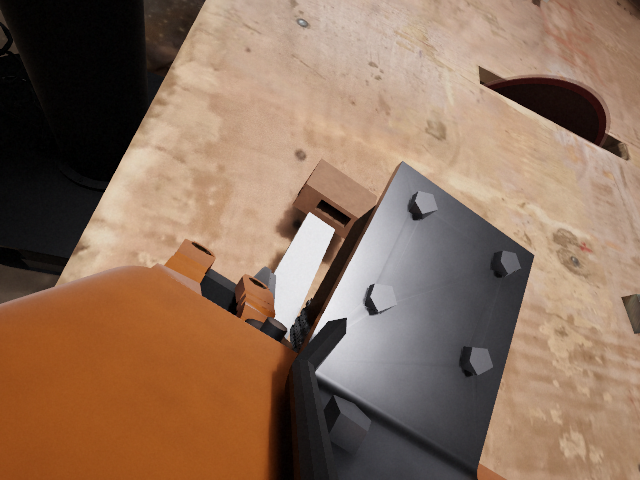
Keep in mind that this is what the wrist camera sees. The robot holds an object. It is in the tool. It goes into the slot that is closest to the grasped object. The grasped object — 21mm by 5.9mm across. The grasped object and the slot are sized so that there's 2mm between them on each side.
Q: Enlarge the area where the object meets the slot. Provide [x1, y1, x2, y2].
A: [250, 160, 410, 320]
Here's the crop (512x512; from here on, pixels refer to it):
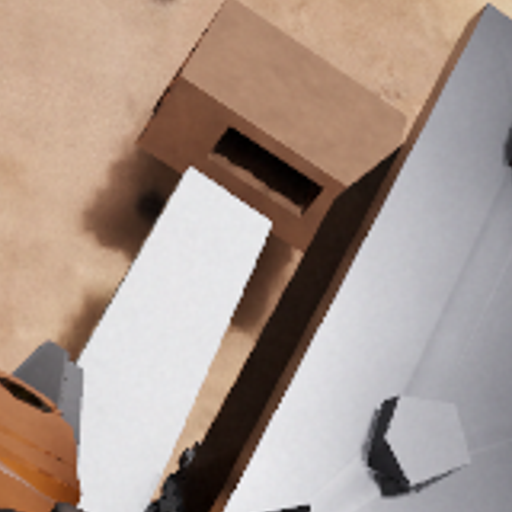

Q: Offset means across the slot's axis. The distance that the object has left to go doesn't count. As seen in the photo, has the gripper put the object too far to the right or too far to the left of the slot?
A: It has put it too far to the left.

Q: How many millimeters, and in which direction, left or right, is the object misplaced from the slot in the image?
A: 5.5 mm, left

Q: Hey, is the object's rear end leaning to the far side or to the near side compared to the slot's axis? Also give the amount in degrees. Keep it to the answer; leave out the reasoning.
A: 3° to the far side

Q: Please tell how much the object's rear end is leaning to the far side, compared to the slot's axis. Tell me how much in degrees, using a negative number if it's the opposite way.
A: 3
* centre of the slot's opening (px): (265, 172)
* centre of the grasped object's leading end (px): (224, 203)
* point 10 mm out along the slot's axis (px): (255, 195)
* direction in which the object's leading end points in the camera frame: [0.28, -0.59, 0.76]
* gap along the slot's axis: 15.5 mm
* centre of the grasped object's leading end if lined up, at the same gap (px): (250, 209)
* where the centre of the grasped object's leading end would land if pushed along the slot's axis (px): (240, 166)
